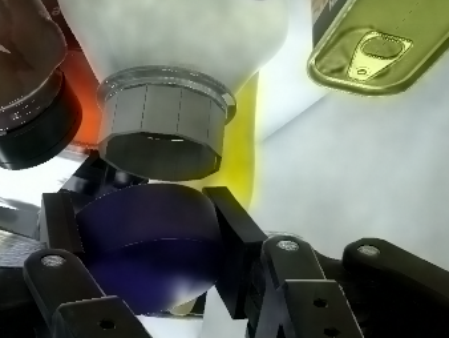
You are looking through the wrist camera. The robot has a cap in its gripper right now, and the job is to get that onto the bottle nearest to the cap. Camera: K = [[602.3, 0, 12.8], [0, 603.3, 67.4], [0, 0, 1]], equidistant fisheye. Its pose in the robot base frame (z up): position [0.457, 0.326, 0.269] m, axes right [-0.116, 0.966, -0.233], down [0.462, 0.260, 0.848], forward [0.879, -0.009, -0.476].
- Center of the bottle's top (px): [159, 158]
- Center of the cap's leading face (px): [140, 228]
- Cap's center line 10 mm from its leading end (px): [145, 259]
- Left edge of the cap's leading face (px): [64, 233]
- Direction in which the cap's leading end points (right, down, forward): [0.00, -0.65, 0.76]
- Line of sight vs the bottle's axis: 67°
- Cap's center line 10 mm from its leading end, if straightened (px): [134, 264]
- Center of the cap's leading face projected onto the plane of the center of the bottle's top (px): [151, 161]
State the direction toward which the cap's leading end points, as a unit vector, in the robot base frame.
[0.37, -0.18, -0.91]
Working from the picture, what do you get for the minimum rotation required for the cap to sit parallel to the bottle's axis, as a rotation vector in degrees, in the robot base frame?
[11, 22, 0]
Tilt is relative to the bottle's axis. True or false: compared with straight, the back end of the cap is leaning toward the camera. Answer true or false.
true
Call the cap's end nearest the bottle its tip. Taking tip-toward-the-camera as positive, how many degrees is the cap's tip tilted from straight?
-19 degrees
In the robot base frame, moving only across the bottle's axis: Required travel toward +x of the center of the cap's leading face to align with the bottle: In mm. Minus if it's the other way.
-3.4
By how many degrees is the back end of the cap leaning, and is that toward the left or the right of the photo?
16°, toward the right.
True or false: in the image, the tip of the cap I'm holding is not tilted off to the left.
False
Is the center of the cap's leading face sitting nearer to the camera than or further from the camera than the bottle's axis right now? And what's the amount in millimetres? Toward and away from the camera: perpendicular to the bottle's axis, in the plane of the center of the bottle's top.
Further, 2.9 mm
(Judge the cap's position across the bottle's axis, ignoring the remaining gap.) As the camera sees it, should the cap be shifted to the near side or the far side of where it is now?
the near side
